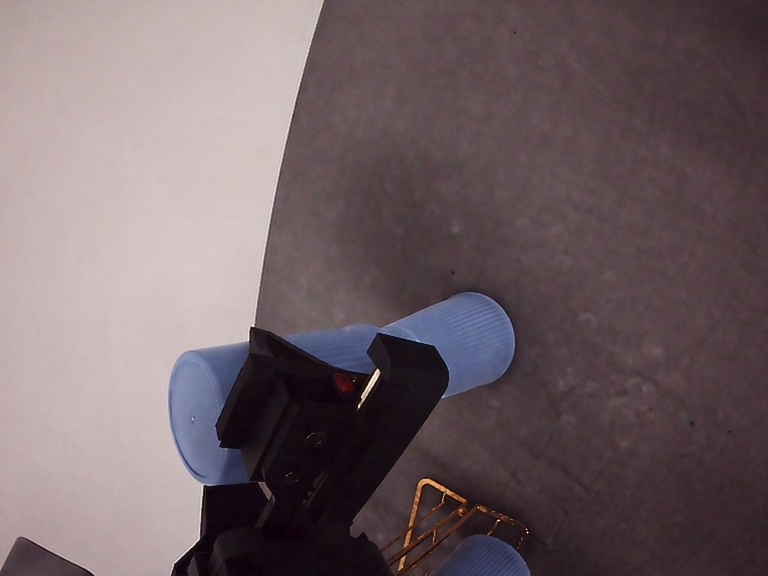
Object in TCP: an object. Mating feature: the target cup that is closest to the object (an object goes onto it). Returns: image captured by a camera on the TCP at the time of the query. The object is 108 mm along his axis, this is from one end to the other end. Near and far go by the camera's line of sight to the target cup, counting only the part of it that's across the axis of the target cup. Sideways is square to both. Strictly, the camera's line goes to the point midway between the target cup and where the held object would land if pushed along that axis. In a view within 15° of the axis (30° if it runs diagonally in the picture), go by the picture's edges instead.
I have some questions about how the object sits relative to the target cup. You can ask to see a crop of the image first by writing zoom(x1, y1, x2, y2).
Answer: zoom(130, 116, 590, 576)
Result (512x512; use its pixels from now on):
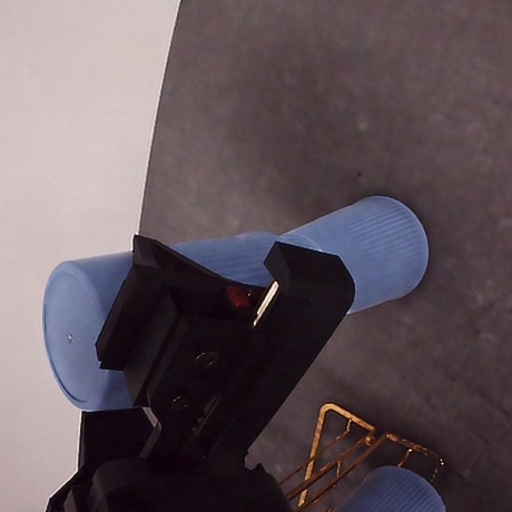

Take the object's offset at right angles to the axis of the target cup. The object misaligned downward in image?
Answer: Yes

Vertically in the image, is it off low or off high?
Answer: Low

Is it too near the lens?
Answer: Yes

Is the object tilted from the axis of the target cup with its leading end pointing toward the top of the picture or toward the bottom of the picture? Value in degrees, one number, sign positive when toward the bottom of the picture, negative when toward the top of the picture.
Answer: 7

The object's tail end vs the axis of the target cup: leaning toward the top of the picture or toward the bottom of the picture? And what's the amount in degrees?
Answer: 7° up

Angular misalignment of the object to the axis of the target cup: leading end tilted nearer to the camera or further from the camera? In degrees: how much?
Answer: 7° further

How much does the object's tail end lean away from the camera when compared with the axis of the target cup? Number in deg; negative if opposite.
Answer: -7
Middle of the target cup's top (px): (294, 280)
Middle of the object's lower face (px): (257, 309)
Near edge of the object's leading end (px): (321, 288)
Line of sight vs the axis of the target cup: 42°
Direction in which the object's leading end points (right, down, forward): [0.60, 0.09, 0.79]
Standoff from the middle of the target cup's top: 38.4 mm
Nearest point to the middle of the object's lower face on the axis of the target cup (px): (249, 296)
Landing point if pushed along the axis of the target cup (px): (302, 292)
